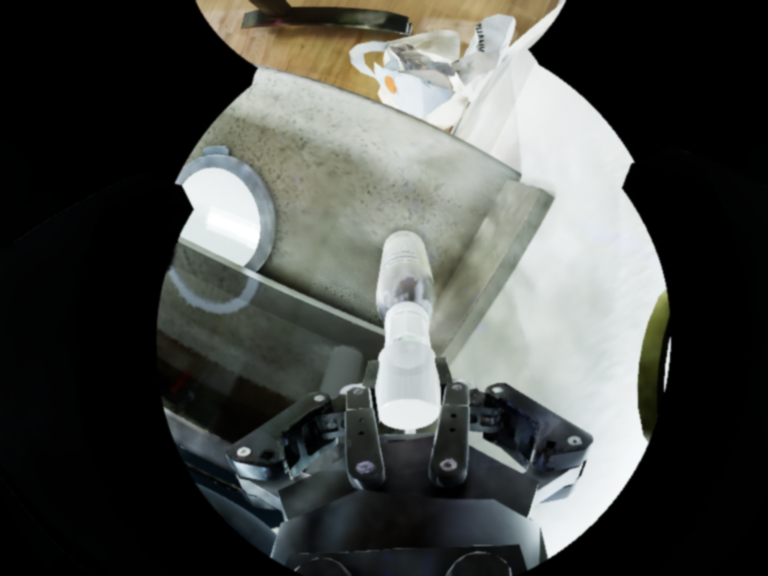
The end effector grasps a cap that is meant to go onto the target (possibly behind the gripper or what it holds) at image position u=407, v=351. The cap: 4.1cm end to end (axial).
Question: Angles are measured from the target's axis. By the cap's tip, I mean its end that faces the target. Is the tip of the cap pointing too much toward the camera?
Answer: Yes

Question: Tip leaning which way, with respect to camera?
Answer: Toward the camera.

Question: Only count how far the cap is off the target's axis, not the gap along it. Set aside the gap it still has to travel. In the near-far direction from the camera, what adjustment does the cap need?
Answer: Move it nearer the camera.
